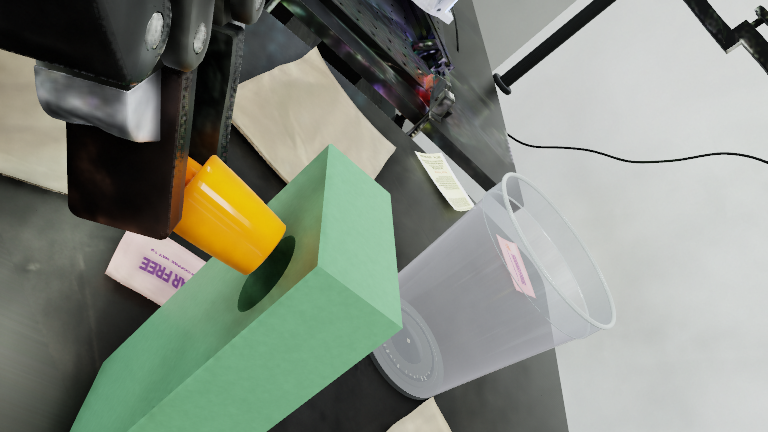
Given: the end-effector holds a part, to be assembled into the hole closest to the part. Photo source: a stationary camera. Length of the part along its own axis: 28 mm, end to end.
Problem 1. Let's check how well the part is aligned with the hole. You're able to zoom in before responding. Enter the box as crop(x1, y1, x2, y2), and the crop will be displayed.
crop(160, 140, 380, 360)
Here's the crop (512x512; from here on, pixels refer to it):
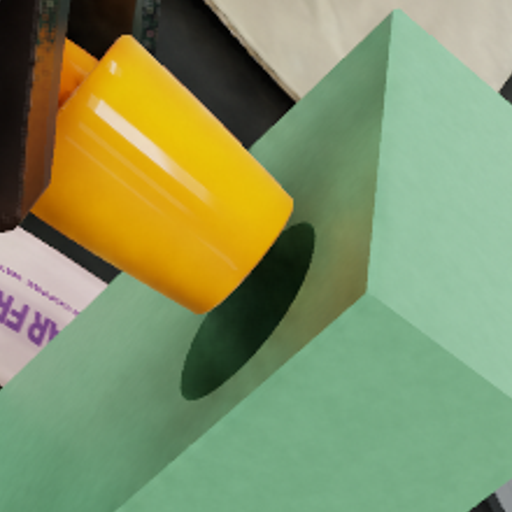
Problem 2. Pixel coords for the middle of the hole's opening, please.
(247, 308)
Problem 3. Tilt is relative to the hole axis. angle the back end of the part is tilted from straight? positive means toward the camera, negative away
-7°
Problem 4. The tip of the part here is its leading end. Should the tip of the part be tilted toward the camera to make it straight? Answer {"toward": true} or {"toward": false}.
{"toward": false}
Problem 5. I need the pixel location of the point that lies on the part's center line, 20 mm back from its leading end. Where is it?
(88, 129)
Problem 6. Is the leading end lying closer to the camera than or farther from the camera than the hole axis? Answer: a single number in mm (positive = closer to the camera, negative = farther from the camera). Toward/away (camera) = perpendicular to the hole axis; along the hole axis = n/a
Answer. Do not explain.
0.8
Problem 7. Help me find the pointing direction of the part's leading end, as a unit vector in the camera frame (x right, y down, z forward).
[0.72, 0.64, 0.27]
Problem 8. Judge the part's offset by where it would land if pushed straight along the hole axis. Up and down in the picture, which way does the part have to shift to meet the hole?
Down
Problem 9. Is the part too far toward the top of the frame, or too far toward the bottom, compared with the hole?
Too far toward the top
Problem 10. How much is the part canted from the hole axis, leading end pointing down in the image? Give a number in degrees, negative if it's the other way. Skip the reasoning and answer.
3
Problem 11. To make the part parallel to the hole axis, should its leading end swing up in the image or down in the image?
up
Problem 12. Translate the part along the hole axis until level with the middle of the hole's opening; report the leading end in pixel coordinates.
(273, 277)
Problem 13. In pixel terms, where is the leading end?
(247, 258)
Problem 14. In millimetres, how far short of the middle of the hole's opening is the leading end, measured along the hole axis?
3.4 mm
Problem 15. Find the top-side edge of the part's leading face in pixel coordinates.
(295, 200)
